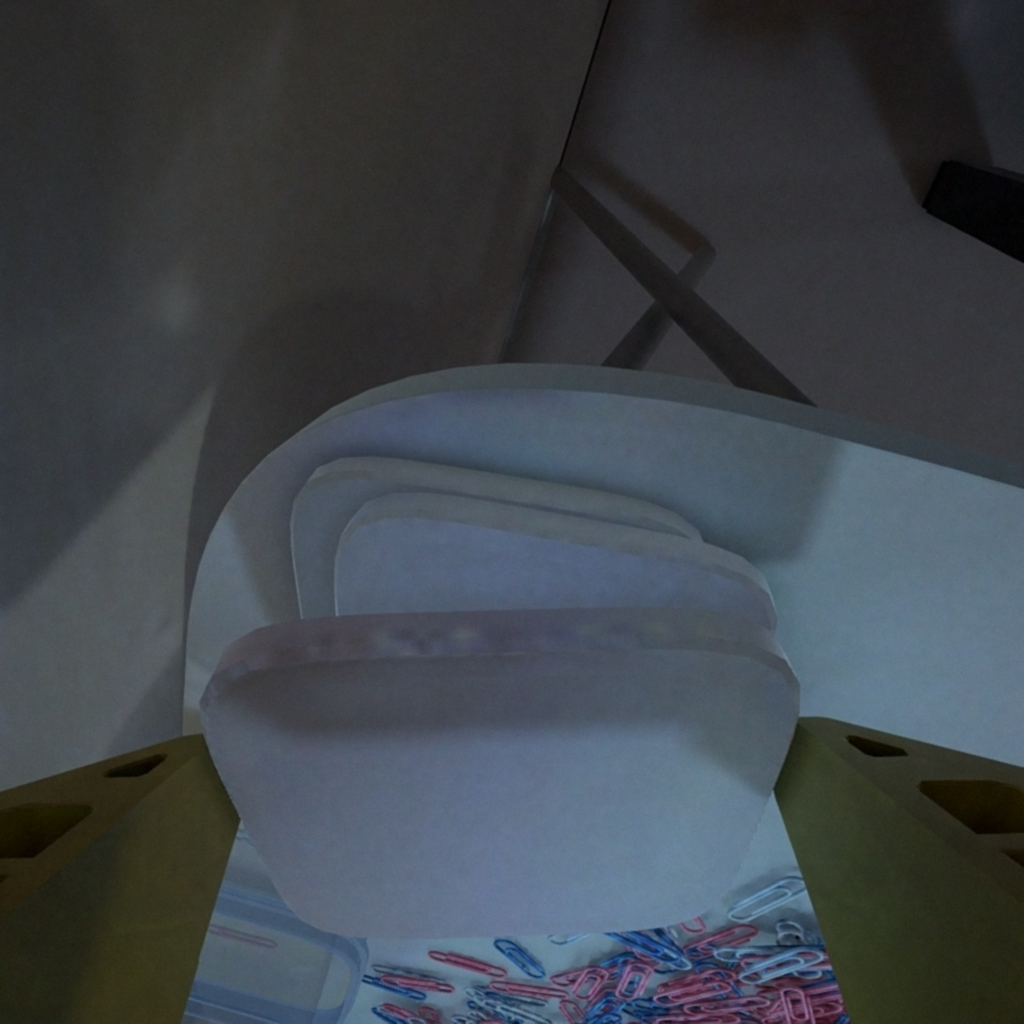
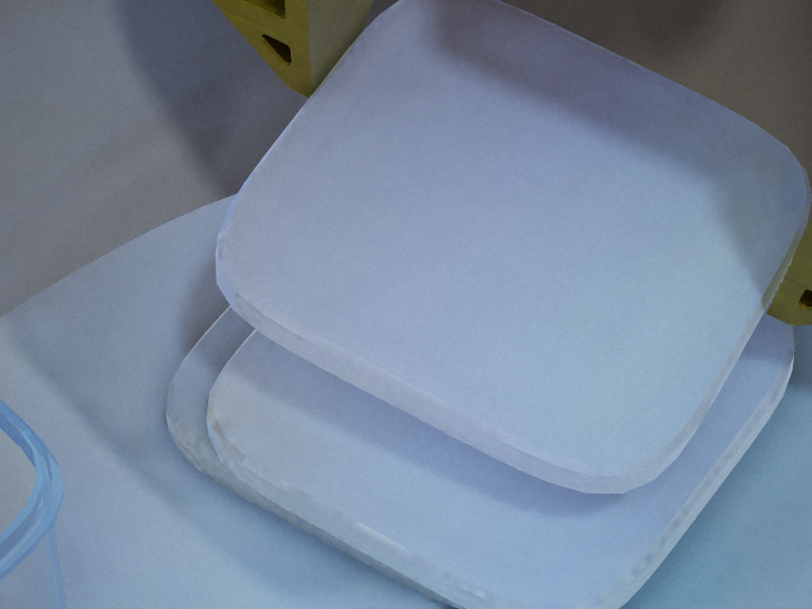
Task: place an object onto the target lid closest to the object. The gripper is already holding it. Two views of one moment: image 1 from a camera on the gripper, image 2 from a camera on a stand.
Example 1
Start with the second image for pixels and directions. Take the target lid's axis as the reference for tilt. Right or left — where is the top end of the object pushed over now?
It is pushed over to the right.
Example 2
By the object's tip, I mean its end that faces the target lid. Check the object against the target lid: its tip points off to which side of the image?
Left
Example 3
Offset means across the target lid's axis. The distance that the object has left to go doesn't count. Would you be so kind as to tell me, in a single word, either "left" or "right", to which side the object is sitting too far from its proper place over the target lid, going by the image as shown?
right
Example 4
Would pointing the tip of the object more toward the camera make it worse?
No
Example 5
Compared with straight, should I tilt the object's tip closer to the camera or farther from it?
Closer to the camera.
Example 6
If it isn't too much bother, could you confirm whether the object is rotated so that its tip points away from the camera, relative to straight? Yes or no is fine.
Yes
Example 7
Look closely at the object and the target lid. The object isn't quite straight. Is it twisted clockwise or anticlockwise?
anticlockwise
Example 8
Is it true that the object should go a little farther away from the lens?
No
